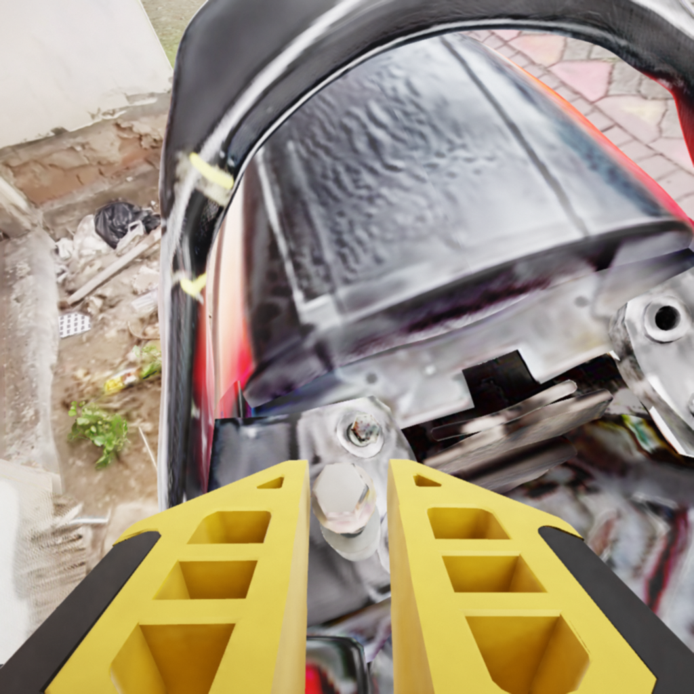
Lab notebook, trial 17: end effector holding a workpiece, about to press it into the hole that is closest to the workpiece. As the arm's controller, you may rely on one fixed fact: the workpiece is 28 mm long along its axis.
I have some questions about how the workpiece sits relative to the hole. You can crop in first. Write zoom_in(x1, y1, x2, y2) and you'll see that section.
zoom_in(320, 480, 420, 580)
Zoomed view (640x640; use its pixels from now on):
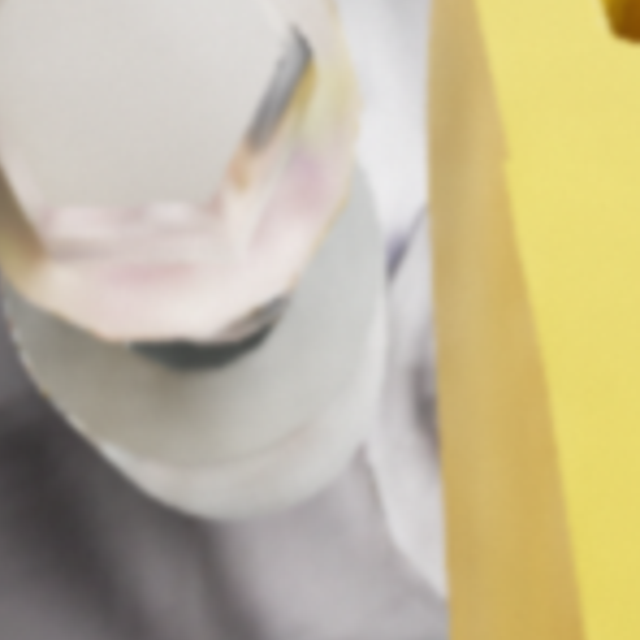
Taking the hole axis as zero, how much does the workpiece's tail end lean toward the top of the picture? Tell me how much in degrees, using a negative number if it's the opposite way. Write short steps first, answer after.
Lower end at x=215, y=248
20 mm back along its center line: x=161, y=124
If it were straight, that would be at x=183, y=157
The difference has a component of 33.3 px toward the top of the picture
At about 32.11 px/mm, that's 33.3 / 32.11 = 1.0 mm
Its tail end leans asin(1.0 / 20) = 3° that way, so its lower end points toward the bottom of the picture
Answer: 3
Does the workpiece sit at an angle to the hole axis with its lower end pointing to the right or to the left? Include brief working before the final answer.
Lower end at x=215, y=248
20 mm back along its center line: x=161, y=124
If it were straight, that would be at x=183, y=157
The difference has a component of 22.1 px to the left
At about 30.62 px/mm, that's 22.1 / 30.62 = 0.7 mm
Its tail end leans asin(0.7 / 20) = 2° that way, so its lower end points to the right
Answer: right
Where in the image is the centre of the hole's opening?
x=191, y=252
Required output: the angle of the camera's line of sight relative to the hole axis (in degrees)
9
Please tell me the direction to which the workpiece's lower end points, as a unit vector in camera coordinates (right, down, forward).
[0.10, 0.53, 0.84]
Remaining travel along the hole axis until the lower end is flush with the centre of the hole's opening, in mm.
Can't tell exactly when looking along the axis: probably 0 to 12 mm. A side view would settle it.
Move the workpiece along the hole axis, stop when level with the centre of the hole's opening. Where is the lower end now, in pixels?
x=218, y=255
